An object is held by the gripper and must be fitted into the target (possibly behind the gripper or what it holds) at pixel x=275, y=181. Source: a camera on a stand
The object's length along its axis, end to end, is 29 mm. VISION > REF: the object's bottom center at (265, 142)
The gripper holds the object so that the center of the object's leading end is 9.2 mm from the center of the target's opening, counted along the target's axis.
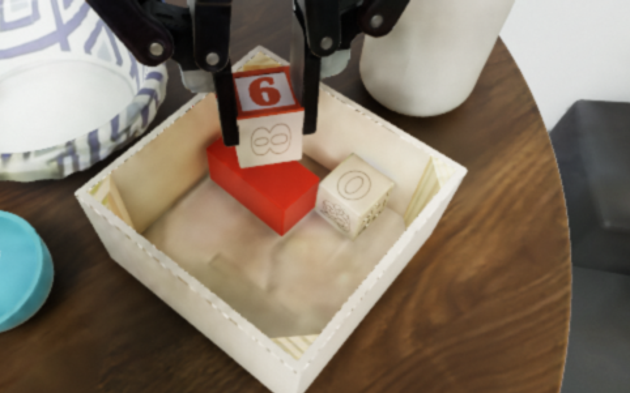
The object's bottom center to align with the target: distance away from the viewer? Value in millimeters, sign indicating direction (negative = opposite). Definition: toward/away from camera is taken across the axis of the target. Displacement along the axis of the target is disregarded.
-15.2
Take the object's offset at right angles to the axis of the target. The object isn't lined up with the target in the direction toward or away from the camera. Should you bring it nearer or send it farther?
Nearer
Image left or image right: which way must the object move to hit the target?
Image right
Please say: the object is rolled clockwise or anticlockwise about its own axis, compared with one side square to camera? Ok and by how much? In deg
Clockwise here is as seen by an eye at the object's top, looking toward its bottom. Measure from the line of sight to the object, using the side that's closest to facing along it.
Anticlockwise, 9.4 degrees
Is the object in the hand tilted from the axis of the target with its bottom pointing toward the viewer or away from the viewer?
Toward
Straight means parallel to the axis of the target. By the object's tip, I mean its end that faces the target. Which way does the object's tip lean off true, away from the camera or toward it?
Toward
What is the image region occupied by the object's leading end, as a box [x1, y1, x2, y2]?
[230, 117, 302, 169]
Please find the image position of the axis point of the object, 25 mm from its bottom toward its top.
(264, 98)
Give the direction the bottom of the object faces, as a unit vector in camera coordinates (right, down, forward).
[0.00, 0.55, 0.83]
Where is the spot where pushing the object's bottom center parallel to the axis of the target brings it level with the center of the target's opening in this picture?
(265, 155)
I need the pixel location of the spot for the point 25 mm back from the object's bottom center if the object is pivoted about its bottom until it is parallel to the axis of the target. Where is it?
(265, 103)
